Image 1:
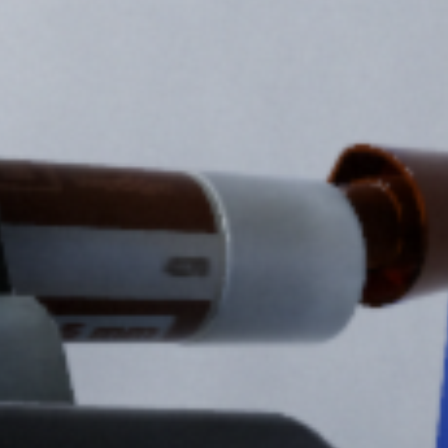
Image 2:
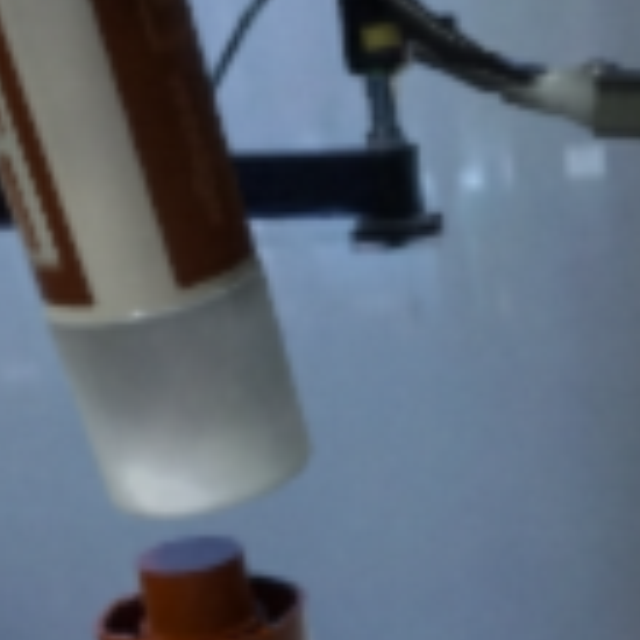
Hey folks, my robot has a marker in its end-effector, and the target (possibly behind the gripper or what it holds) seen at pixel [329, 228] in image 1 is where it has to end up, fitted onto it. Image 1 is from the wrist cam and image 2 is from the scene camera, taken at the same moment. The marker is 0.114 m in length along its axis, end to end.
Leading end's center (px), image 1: x=311, y=260
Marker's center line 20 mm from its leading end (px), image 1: x=149, y=255
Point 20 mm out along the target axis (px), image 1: x=184, y=239
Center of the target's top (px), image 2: x=189, y=554
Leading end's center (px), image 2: x=212, y=474
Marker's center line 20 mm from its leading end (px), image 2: x=138, y=236
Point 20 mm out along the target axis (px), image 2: x=138, y=315
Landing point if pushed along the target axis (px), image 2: x=225, y=538
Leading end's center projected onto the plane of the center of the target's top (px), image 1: x=351, y=257
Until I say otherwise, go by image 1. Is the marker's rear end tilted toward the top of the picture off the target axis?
Yes
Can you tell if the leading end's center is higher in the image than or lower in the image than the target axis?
Lower
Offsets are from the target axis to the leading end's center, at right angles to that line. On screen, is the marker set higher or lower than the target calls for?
lower
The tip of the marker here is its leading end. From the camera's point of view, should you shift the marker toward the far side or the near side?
The far side
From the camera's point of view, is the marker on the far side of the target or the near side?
The near side
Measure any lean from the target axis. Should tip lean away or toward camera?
away
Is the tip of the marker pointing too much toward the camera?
Yes
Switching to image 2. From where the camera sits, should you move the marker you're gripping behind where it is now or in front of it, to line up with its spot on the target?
In front
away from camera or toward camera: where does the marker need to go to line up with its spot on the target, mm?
toward camera, 3 mm
